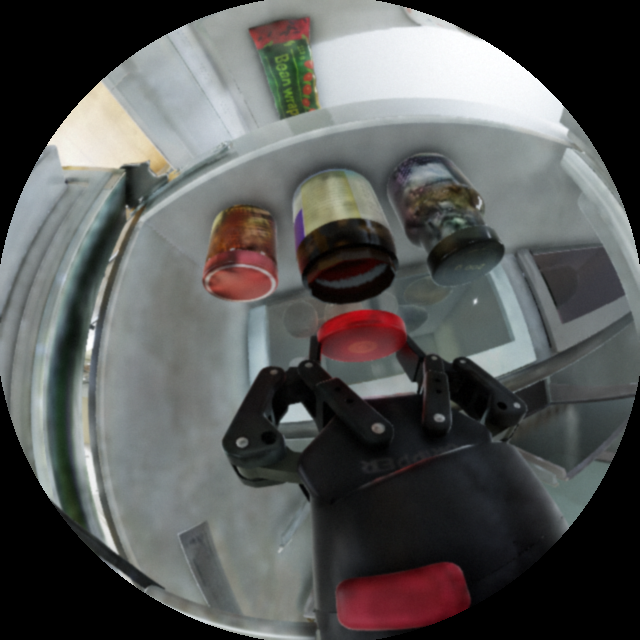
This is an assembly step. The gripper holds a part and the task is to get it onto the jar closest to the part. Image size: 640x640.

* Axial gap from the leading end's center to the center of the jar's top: 23 mm
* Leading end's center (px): (361, 333)
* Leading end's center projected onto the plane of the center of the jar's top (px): (355, 304)
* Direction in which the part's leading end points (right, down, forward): [-0.01, -0.86, 0.51]
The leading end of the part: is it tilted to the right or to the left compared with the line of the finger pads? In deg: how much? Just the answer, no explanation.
2° right
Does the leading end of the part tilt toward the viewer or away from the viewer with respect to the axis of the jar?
Away
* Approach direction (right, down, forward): [-0.12, -0.93, 0.36]
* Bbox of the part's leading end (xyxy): [317, 309, 404, 350]
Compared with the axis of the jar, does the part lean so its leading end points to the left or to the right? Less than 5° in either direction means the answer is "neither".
neither
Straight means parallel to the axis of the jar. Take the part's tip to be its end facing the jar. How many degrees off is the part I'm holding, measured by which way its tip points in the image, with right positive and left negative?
4°
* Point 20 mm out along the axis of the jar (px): (359, 314)
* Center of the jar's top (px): (353, 285)
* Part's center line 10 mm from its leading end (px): (362, 346)
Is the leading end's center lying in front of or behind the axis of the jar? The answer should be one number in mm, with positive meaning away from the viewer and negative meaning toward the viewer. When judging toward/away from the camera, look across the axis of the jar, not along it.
32
